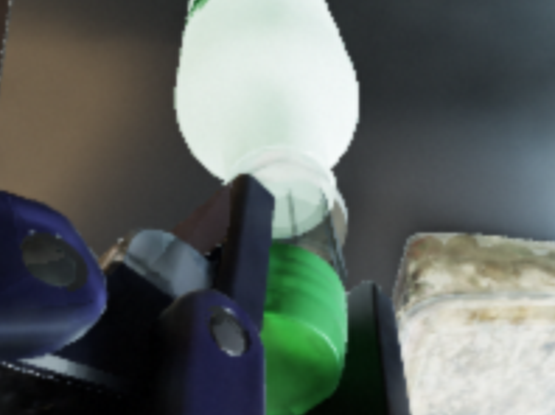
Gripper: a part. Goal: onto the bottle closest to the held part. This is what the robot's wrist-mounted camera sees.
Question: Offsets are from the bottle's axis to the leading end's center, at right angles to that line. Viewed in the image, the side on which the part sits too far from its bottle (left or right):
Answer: Left
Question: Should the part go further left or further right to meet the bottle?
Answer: right
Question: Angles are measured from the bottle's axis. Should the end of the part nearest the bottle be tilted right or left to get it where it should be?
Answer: left
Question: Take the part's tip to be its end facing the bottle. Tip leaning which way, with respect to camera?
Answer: Away from the camera.
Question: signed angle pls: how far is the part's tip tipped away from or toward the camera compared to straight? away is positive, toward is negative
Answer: +4°
